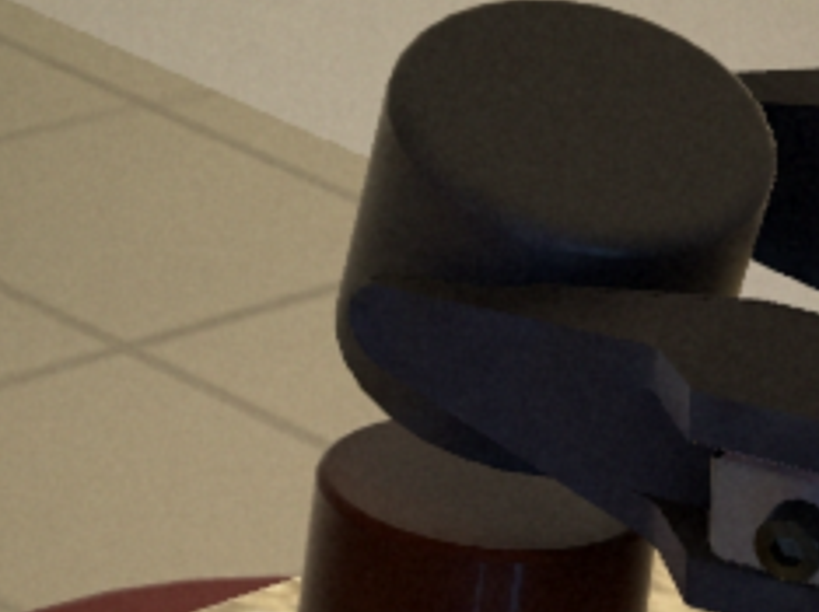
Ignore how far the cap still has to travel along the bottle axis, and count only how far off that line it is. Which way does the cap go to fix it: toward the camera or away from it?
Toward the camera, 3.8 mm.
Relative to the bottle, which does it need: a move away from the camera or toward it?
toward
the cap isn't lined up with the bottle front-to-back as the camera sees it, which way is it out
back, away from the camera
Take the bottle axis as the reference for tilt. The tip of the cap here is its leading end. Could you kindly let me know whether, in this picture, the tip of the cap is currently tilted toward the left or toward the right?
The tip is tilted toward the left.
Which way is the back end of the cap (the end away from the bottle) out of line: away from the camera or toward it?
Toward it
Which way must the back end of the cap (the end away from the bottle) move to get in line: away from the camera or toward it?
Away from the camera
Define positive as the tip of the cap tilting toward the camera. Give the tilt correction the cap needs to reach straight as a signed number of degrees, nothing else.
17.5
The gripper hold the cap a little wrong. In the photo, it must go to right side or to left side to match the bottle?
Left side
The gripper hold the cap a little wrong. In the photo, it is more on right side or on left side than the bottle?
Right side
